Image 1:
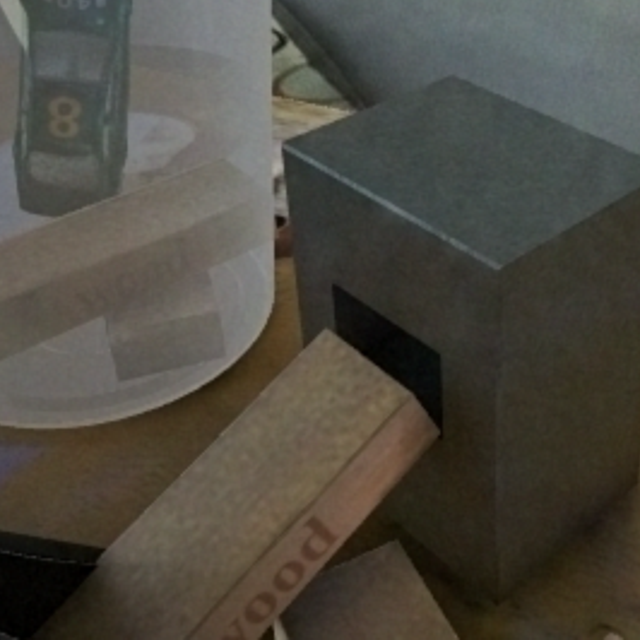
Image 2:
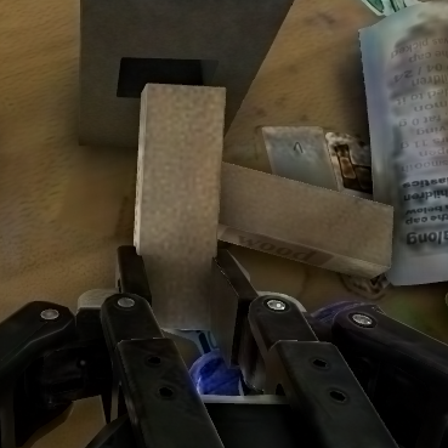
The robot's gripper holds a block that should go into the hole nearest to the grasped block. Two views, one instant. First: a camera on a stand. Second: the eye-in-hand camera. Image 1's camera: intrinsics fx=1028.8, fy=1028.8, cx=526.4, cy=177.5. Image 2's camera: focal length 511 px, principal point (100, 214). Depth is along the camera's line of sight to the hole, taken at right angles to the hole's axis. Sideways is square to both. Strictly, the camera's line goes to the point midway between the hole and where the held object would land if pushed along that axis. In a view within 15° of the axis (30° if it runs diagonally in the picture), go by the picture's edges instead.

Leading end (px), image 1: (383, 378)
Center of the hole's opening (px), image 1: (386, 359)
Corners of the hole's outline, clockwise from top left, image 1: (331, 281), (441, 354), (443, 441), (338, 364)
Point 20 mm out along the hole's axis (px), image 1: (297, 413)
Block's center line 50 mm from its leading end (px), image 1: (168, 608)
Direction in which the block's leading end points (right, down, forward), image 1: [0.65, -0.68, 0.35]
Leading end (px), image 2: (182, 89)
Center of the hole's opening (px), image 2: (165, 79)
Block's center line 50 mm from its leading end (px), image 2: (173, 245)
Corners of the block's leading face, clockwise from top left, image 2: (146, 82), (226, 86), (214, 96), (141, 92)
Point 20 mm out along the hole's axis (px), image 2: (168, 132)
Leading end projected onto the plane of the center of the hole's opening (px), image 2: (181, 77)
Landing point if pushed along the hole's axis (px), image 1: (403, 366)
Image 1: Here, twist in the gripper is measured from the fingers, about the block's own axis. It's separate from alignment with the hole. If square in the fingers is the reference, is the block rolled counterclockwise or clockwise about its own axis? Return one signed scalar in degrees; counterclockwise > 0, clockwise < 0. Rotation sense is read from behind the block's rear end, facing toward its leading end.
+0.4
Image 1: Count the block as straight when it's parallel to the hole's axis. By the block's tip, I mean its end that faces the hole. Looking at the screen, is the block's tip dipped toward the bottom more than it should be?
No
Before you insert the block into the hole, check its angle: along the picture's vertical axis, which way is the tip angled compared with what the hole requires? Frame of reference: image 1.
Up
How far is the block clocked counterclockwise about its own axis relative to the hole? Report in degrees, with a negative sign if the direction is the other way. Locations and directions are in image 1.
+0.4
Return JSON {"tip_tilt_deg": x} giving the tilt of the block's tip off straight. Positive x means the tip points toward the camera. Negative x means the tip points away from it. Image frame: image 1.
{"tip_tilt_deg": 20.3}
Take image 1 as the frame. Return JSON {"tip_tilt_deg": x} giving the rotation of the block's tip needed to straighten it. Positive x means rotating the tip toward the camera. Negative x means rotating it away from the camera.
{"tip_tilt_deg": -20.3}
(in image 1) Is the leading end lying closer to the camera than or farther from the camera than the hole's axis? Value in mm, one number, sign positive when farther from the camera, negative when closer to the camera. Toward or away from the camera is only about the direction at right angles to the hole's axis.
-4.3
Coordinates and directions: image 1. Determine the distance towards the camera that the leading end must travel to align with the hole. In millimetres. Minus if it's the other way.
-4.3
